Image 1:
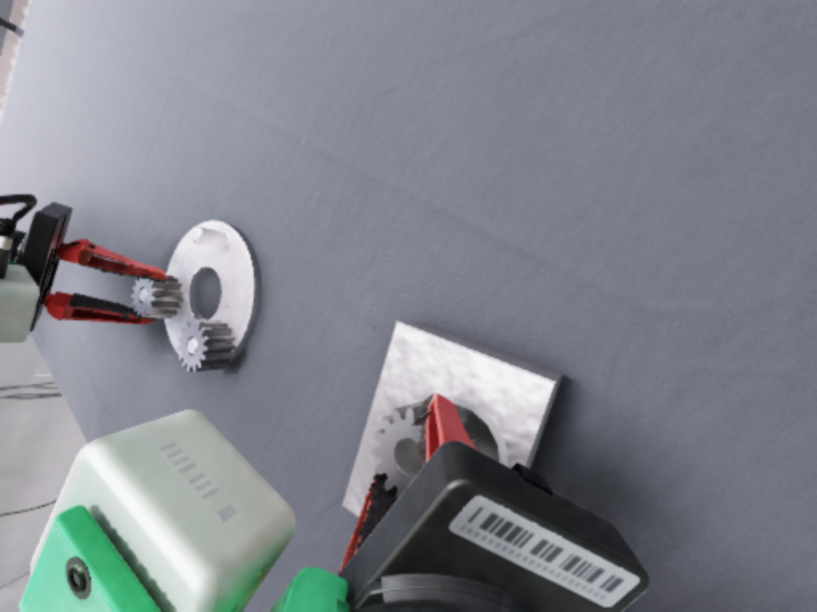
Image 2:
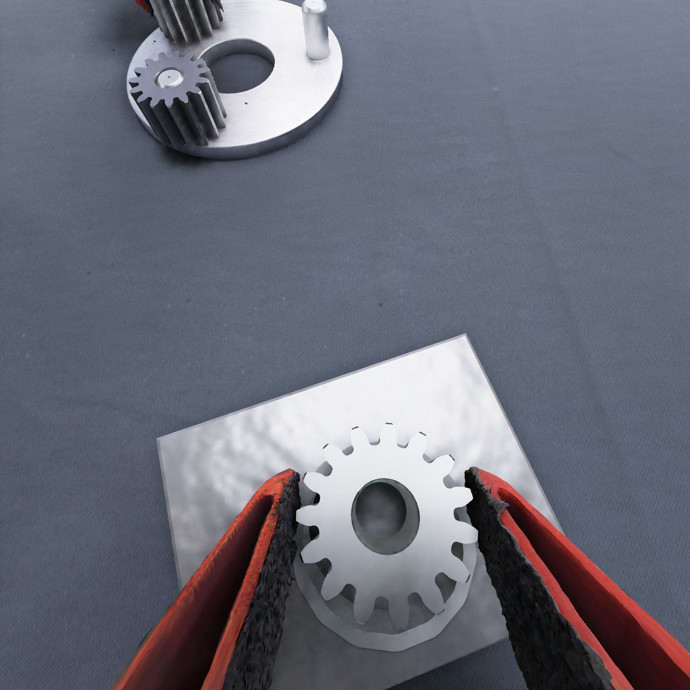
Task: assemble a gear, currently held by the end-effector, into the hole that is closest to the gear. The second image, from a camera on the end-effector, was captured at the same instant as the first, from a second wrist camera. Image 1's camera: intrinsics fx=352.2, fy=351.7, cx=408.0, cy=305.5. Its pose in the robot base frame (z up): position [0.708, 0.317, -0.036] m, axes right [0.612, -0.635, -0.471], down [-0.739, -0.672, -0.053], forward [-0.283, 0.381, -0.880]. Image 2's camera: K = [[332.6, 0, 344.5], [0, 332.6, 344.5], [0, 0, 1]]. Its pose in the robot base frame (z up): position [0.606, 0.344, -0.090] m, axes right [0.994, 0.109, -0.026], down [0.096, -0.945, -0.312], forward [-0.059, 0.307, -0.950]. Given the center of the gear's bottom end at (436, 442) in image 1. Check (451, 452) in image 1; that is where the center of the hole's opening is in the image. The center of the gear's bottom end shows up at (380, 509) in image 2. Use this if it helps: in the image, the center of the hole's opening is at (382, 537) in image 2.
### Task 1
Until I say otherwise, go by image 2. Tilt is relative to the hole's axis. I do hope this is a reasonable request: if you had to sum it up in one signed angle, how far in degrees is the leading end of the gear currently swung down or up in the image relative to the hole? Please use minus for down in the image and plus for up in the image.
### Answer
-5.5°
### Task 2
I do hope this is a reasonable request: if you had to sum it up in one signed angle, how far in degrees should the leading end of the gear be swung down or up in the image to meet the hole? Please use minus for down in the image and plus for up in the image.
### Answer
+5.5°
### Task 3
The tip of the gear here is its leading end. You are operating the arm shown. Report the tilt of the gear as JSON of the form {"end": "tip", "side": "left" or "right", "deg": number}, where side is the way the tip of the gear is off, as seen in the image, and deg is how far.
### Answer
{"end": "tip", "side": "right", "deg": 1.9}
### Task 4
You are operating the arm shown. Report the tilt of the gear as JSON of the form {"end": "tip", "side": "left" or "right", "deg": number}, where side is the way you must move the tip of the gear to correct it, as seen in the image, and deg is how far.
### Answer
{"end": "tip", "side": "left", "deg": 1.9}
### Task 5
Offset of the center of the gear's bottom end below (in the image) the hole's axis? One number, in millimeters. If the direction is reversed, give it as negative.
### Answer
-8.0
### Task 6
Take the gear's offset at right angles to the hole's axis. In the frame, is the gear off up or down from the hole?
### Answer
up
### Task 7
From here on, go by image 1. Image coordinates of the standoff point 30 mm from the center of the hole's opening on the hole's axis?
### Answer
(425, 474)
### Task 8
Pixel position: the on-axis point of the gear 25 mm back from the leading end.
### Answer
(408, 456)
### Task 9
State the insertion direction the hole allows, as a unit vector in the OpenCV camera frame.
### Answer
[0.47, 0.05, 0.88]
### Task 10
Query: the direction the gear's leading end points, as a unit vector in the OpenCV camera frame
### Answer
[0.55, 0.08, 0.83]
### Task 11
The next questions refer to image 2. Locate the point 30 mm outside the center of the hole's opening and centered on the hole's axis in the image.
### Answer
(393, 570)
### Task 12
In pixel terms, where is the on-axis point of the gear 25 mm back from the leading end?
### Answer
(385, 514)
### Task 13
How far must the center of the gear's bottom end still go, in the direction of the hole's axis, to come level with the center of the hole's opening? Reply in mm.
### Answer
3.0 mm
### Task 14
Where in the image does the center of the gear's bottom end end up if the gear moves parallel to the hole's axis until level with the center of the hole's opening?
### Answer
(380, 507)
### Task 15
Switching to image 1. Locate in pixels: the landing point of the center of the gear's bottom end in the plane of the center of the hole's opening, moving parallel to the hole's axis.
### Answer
(439, 441)
